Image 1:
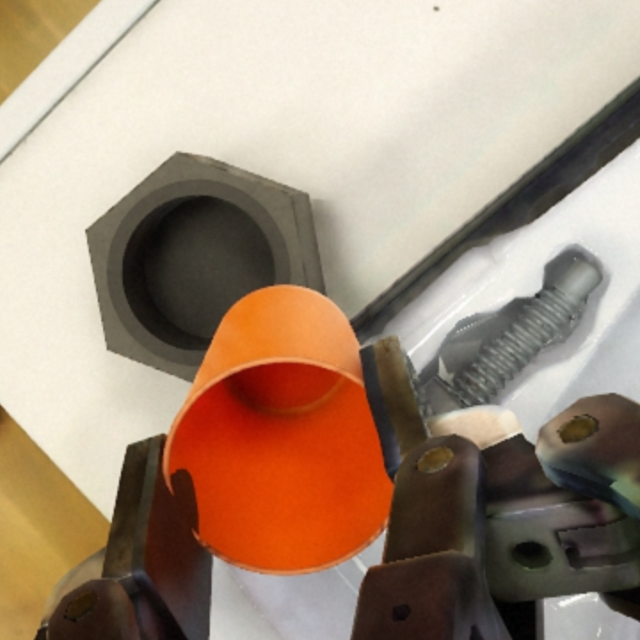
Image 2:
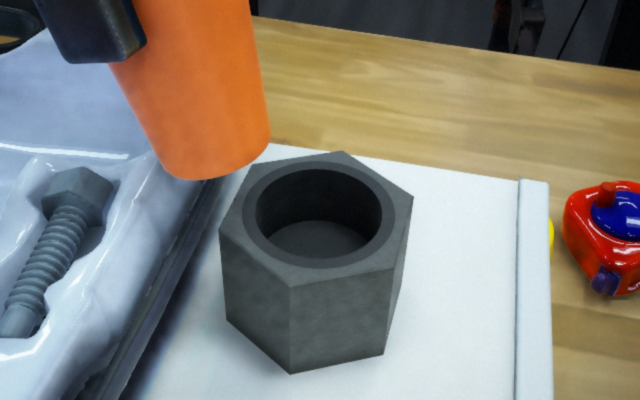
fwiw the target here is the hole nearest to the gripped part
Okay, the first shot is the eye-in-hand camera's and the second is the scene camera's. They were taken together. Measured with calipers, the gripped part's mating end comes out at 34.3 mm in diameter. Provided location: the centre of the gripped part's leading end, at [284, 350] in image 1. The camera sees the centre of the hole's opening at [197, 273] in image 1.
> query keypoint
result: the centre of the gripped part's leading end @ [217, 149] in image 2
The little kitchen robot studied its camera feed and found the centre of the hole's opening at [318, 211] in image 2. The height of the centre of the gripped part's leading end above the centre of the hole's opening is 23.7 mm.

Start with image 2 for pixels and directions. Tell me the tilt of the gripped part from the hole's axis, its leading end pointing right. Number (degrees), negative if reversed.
13
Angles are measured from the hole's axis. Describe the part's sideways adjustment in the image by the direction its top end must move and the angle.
Right, 13°
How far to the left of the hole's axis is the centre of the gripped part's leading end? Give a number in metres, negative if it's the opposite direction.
0.0273
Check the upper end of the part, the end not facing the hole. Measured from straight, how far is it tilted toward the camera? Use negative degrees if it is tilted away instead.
-9°
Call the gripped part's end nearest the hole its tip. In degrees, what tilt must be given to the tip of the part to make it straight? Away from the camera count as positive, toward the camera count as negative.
+9°
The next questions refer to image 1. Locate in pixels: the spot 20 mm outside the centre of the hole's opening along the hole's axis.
[179, 280]
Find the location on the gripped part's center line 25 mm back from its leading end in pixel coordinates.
[284, 401]
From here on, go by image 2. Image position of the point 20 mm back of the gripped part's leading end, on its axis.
[194, 82]
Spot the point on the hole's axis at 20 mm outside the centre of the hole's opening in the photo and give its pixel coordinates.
[320, 157]
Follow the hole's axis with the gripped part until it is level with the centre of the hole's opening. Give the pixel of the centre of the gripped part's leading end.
[222, 213]
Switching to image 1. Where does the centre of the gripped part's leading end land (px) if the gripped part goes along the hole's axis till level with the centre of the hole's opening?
[296, 335]
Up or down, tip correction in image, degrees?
Down 14°
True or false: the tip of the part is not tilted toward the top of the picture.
False
